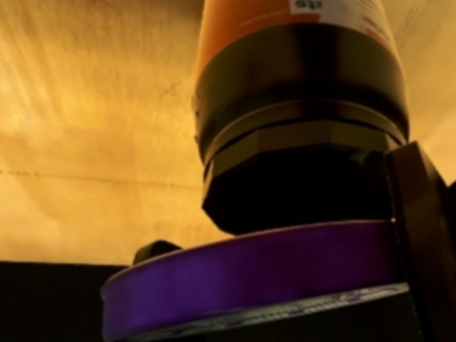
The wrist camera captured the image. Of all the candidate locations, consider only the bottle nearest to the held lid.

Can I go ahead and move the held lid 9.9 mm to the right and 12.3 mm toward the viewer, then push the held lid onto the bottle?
Not yet. That move goes the wrong way. Tilt the held lid's back end 6 deg to the left and 10 deg toward the viewer, pivoting on its leading end. Shift the held lid 9.9 mm to the right and 12.3 mm away from the viewer. Then push it straight on.
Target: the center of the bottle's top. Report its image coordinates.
[310, 207]
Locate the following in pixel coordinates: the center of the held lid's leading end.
[274, 268]
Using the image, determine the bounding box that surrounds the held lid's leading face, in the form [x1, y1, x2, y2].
[100, 219, 427, 299]
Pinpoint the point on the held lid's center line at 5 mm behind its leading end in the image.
[277, 292]
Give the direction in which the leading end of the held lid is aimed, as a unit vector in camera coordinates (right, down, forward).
[-0.18, -0.89, 0.42]
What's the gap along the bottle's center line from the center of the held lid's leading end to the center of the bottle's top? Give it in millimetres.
20.7 mm
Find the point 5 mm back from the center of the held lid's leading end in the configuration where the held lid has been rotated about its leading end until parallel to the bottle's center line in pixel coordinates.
[275, 292]
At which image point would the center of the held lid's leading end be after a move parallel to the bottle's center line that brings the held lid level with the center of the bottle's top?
[271, 188]
